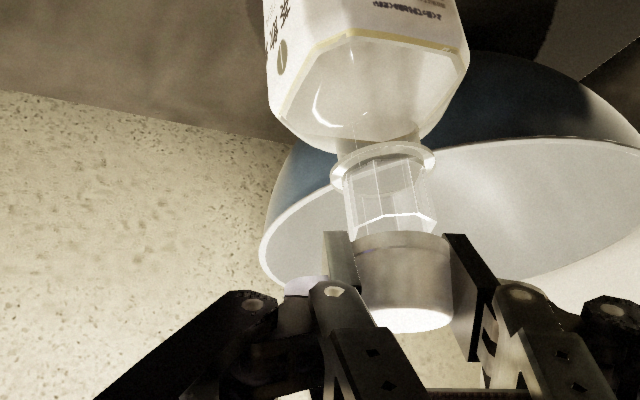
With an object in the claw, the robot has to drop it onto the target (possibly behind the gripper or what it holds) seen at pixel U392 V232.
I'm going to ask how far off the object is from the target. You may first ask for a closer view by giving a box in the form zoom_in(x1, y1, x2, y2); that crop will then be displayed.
zoom_in(310, 170, 510, 370)
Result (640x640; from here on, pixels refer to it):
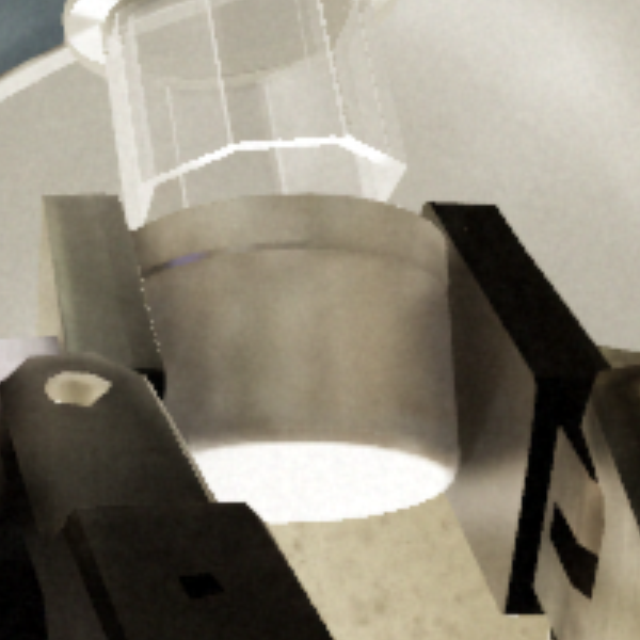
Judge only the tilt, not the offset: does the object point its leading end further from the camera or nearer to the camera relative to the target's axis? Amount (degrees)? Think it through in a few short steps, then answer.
If it were straight, the object would be seen about 70° from end-on
It's seen about 69° from end-on
Its back end leans 70 - 69 = 1° nearer to the camera, so its leading end points further from the camera
Answer: Further, 1°
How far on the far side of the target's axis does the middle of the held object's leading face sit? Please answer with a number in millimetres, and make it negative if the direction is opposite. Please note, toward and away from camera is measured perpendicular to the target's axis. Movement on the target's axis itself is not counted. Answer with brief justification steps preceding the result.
Leading end at [274, 258], target at [264, 198]
Gap along the axis ≈ 4.2 mm
Pushed straight on, it lands at [267, 217]
Its miss has a component of 18.7 px further from the camera
Scale that way ≈ 3.98 px/mm
Offset = 18.7 / 3.98 = 4.7 mm
Answer: 4.7
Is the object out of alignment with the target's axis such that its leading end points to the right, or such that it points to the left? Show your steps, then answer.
Leading end at [274, 258]
20 mm back along its center line: [287, 468]
If it were straight, that would be at [310, 467]
The difference has a component of 22.1 px to the left
At about 11.34 px/mm, that's 22.1 / 11.34 = 1.9 mm
Its back end leans asin(1.9 / 20) = 5° that way, so its leading end points to the right
Answer: Right
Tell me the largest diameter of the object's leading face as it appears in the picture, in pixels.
340 px
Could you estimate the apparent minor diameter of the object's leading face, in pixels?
123 px
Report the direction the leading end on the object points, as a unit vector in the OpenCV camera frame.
[0.00, -0.89, 0.45]
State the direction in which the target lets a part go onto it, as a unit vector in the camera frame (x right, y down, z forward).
[-0.10, -0.89, 0.45]
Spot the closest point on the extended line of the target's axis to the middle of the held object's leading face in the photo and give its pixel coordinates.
[271, 240]
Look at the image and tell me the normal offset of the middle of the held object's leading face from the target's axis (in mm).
4.7 mm
